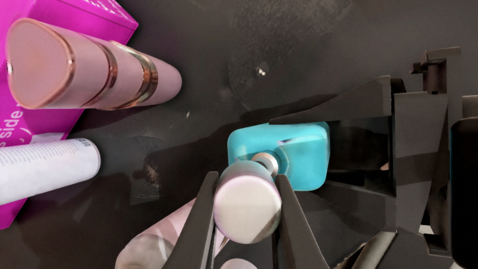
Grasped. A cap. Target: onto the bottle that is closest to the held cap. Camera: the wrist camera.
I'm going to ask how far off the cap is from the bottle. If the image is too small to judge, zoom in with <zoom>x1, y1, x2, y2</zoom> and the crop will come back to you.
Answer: <zoom>170, 130, 290, 250</zoom>
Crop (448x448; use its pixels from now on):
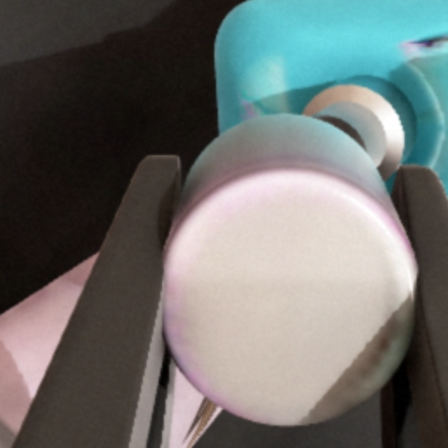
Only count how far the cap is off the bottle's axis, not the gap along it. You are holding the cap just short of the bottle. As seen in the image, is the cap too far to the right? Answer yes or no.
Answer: Yes
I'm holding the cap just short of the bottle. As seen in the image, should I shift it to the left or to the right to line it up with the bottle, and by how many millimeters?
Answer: To the left, 1 mm
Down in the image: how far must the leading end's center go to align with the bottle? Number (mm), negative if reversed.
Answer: -2
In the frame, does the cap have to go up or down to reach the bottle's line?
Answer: It has to go up in the frame.
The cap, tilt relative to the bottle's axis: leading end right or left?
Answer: Left
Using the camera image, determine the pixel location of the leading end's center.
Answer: x=283, y=217
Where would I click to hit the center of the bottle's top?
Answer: x=326, y=157
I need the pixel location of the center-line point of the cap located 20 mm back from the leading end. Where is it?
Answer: x=287, y=284
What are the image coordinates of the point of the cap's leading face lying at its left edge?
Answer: x=178, y=217
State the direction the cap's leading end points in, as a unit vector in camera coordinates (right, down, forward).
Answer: [0.01, -0.09, 1.00]
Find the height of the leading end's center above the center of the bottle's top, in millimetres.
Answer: 19 mm
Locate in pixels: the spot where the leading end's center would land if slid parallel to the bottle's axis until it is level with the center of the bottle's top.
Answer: x=333, y=173
